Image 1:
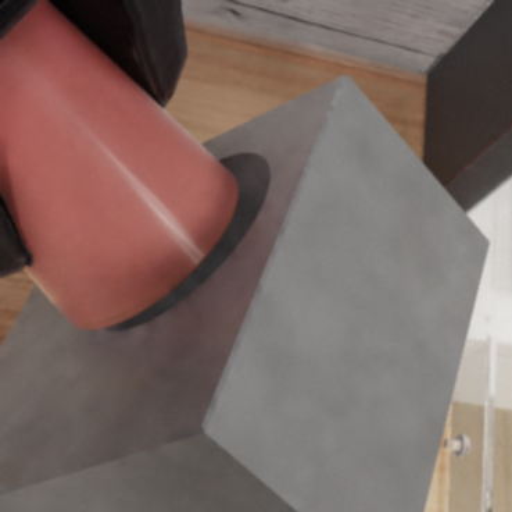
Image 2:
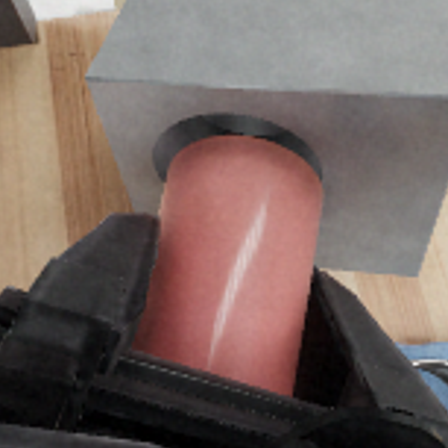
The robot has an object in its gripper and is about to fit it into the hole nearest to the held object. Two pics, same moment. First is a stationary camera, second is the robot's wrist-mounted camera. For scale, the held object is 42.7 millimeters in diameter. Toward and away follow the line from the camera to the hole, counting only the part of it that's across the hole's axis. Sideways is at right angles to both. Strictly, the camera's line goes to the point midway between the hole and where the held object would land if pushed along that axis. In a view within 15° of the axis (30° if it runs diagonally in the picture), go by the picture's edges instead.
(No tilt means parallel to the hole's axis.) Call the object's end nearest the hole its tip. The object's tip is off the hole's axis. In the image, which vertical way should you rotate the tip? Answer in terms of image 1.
Up
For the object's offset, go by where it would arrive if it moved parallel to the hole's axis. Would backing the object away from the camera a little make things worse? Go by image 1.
Yes
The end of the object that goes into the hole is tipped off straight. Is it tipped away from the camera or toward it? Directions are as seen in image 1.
away
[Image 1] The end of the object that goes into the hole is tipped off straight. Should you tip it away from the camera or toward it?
toward
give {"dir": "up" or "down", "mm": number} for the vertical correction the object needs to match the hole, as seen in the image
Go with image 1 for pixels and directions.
{"dir": "up", "mm": 5}
